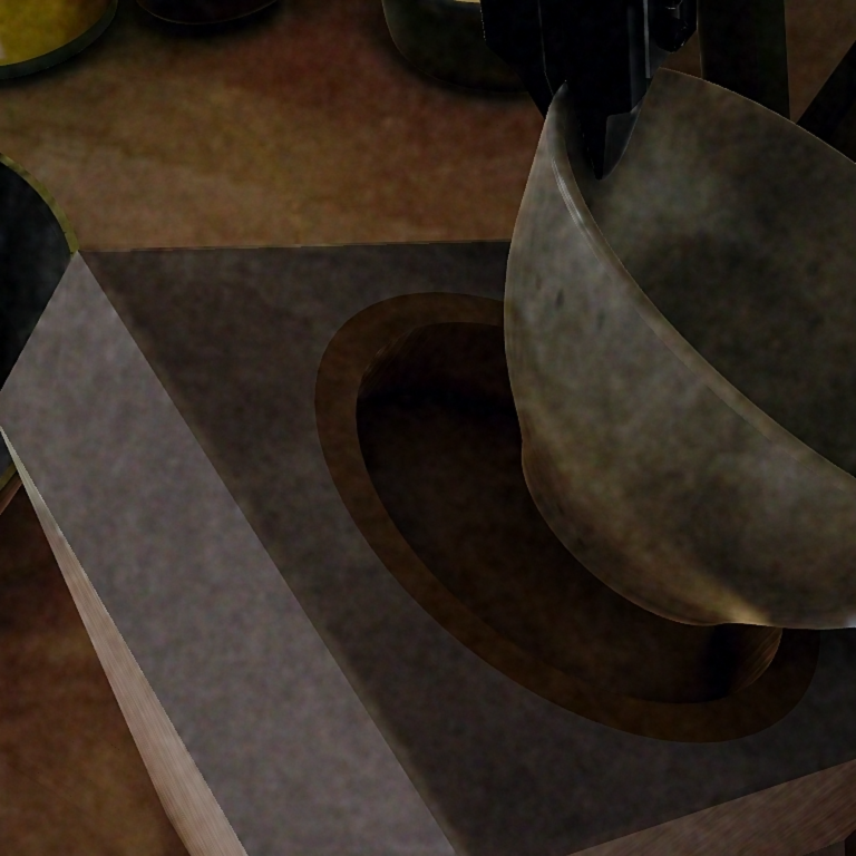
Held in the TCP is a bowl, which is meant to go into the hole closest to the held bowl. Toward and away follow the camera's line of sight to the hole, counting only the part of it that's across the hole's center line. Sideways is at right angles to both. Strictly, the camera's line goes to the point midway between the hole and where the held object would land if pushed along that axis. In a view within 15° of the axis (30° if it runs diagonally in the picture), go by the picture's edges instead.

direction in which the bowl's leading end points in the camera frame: [-0.53, 0.67, 0.52]
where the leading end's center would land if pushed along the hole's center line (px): (631,523)
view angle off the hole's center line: 56 deg
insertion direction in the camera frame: [-0.48, 0.67, 0.57]

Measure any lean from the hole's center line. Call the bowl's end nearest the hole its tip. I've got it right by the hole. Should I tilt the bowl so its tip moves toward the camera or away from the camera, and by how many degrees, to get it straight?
Tip away from the camera, 3°
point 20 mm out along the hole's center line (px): (637,424)
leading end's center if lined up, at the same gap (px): (581,494)
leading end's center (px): (637,517)

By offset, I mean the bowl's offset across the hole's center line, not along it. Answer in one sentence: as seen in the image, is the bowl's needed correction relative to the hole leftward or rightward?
Its needed correction is leftward.

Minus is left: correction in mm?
-10.0 mm
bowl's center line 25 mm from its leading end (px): (721,421)

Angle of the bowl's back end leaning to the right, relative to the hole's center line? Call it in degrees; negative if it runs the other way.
2

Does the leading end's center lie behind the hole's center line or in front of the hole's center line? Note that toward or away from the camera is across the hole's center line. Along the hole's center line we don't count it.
behind

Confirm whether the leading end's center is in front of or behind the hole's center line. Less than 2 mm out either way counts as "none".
behind
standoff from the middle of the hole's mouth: 1.7 mm
